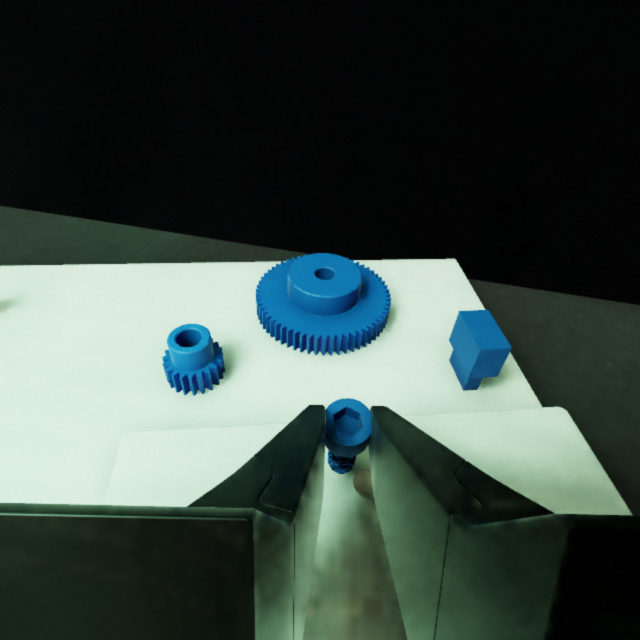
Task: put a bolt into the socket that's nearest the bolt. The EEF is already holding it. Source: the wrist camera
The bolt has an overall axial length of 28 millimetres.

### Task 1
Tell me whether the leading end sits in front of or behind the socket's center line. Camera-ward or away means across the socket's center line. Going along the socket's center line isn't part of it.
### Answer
behind
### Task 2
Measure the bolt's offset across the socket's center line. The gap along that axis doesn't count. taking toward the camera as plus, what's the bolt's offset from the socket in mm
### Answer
-2.4 mm
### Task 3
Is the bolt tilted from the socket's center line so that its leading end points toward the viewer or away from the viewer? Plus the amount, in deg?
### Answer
away, 11°
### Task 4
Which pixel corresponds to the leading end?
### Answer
x=341, y=460
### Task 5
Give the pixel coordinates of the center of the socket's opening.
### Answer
x=368, y=482
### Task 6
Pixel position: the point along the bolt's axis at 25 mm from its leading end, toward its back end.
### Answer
x=347, y=426
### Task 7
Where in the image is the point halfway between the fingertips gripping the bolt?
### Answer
x=341, y=425
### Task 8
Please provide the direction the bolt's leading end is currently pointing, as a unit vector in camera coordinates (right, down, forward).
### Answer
[-0.02, 0.60, 0.80]
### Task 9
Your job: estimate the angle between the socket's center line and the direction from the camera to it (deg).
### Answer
28°
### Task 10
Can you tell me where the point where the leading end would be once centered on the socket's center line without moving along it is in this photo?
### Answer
x=370, y=475
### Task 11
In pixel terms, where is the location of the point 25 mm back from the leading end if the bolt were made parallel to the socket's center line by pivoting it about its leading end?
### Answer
x=349, y=409
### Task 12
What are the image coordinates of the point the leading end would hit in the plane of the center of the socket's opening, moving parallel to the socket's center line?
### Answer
x=339, y=467
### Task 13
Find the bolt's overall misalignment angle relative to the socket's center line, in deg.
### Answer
11°
